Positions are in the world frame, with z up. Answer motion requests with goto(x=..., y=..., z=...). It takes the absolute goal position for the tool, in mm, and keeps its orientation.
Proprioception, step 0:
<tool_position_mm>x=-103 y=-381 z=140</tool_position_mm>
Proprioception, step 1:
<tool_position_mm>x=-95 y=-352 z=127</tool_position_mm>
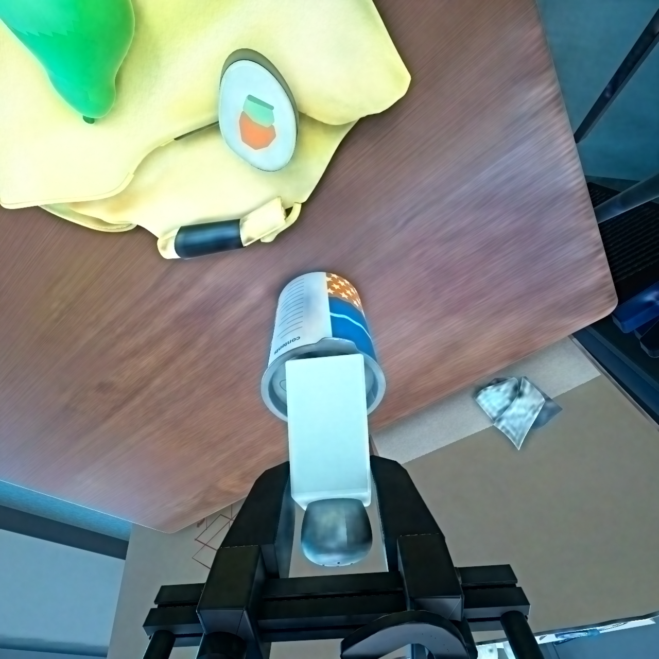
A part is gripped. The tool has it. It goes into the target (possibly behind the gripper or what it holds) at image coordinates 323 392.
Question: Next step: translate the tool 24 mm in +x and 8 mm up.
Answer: goto(x=-71, y=-352, z=135)
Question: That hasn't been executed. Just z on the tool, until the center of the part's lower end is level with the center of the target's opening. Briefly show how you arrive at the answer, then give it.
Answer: Now at x=-95 y=-352 z=127
Move by x=0 y=0 z=-5
x: -95 + 0 = -95
y: -352 + 0 = -352
z: 127 - 5 = 122
=> goto(x=-95, y=-352, z=122)
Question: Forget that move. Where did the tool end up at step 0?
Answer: x=-103 y=-381 z=140
